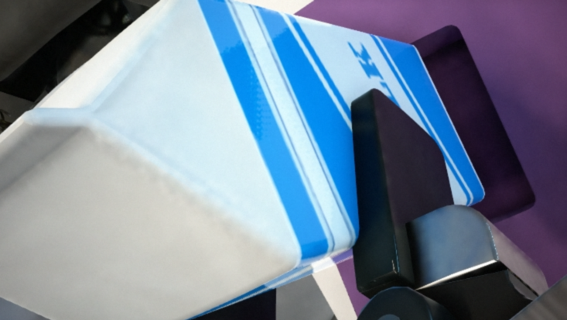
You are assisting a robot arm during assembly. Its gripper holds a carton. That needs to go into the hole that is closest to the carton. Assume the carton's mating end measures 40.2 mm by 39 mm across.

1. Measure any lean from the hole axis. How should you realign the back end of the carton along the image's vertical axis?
Tilt it down
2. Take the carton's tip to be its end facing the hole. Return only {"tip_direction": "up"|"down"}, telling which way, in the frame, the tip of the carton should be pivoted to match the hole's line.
{"tip_direction": "up"}
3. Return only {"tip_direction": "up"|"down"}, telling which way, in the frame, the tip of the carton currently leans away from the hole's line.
{"tip_direction": "down"}
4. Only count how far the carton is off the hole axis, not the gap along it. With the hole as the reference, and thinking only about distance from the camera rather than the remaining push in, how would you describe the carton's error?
Further from the camera than the target
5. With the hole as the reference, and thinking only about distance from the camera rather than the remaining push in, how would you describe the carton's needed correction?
Closer to the camera
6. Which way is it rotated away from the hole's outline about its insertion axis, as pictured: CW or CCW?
CCW
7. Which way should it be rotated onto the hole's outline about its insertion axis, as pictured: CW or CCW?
CW
